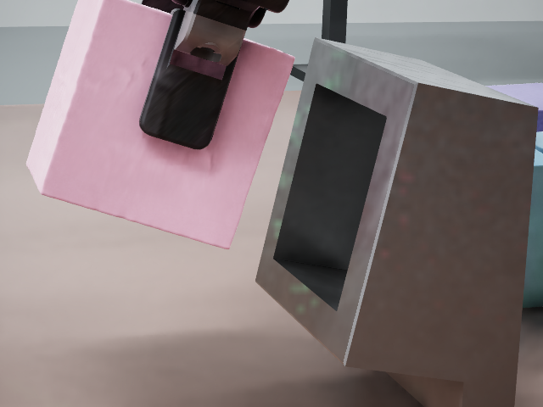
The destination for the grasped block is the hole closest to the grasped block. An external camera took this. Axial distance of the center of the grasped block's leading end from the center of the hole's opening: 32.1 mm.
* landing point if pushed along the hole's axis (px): (336, 158)

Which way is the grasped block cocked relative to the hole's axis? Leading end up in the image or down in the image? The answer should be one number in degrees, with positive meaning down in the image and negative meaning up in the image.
7

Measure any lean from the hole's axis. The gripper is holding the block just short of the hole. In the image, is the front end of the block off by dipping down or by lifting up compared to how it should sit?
down

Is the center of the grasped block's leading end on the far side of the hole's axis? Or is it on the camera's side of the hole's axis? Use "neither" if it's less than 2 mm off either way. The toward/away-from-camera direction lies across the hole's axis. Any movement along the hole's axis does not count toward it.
camera's side
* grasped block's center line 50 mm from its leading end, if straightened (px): (94, 113)
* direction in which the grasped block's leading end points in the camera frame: [0.92, 0.28, 0.27]
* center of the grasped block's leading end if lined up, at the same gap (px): (235, 176)

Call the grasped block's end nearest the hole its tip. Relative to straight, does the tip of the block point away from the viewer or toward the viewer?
toward

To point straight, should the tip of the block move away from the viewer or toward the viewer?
away
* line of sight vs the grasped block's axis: 76°

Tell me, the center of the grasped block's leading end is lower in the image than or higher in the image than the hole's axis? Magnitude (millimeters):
higher, 11.5 mm

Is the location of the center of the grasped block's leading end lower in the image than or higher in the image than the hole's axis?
higher
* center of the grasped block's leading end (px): (244, 141)
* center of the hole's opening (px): (326, 192)

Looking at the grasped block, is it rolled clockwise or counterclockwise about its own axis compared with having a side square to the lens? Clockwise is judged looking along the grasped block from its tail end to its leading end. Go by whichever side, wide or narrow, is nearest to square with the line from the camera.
clockwise
